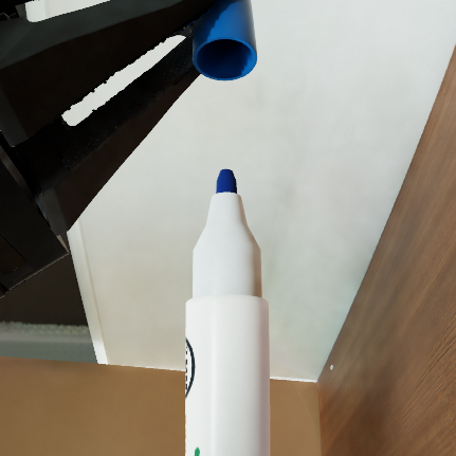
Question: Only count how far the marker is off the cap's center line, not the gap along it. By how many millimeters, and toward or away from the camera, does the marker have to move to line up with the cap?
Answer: 1.6 mm away from the camera.
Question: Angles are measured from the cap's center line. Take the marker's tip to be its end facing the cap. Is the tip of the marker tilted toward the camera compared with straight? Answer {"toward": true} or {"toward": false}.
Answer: {"toward": true}
